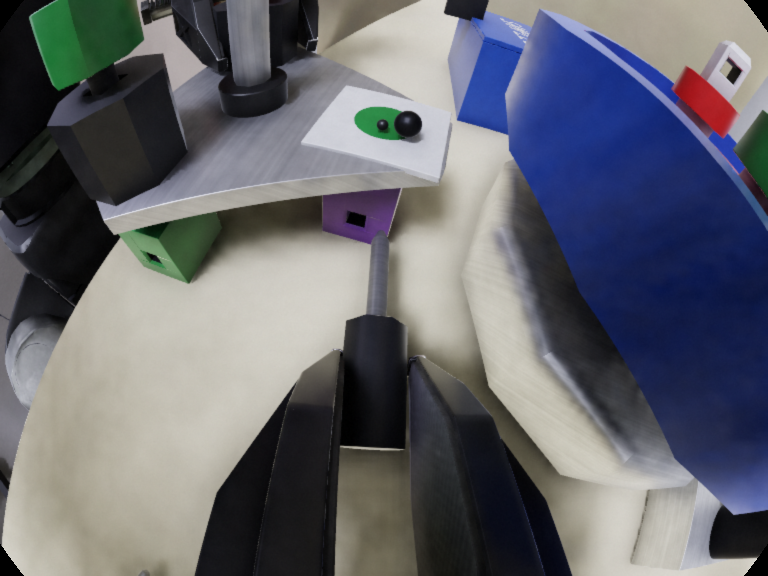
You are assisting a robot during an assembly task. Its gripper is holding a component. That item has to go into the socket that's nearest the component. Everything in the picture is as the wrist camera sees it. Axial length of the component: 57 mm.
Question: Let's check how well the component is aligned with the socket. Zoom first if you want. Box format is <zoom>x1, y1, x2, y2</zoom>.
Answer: <zoom>300, 180, 460, 340</zoom>
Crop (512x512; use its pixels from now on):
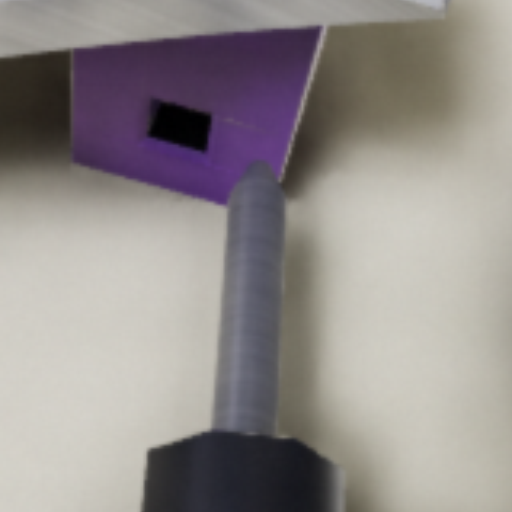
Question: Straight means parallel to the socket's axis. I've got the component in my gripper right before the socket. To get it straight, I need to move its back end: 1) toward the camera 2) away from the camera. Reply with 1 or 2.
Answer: 2
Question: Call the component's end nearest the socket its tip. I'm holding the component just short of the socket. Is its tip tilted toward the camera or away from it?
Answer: Away from the camera.
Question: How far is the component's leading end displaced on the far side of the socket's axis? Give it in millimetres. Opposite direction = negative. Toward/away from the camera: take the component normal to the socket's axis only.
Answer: -7.2
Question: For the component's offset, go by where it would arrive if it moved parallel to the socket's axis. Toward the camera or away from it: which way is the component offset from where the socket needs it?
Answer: Toward
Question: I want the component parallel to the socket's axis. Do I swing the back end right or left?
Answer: left
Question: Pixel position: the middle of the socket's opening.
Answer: (177, 129)
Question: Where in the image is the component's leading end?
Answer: (259, 165)
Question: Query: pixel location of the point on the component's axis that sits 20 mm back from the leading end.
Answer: (248, 362)
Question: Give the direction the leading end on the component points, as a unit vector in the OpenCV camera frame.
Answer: [0.04, -0.86, 0.51]
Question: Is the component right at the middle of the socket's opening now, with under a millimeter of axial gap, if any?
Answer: no
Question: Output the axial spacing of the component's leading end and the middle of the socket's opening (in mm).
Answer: 6.5
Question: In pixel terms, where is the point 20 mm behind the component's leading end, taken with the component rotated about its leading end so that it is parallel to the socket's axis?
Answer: (196, 356)
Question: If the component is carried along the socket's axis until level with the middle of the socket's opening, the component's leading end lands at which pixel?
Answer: (277, 113)
